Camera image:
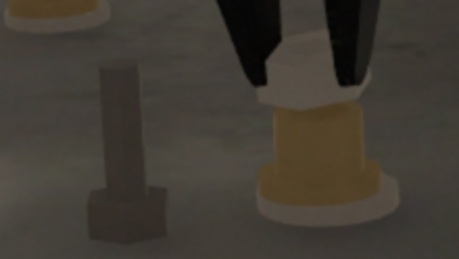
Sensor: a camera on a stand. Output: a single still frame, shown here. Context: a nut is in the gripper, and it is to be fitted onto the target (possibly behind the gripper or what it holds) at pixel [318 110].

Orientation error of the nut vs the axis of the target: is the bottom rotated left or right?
right
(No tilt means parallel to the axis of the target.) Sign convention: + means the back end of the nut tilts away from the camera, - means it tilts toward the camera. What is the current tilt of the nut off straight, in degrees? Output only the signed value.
-3
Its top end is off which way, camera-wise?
Toward the camera.
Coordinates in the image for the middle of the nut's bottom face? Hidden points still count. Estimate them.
(314, 90)
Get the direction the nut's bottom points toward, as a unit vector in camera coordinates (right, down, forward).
[0.15, 0.90, 0.41]
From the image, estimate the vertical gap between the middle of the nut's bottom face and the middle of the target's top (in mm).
2.1 mm
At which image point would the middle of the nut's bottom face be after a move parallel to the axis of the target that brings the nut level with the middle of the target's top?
(315, 109)
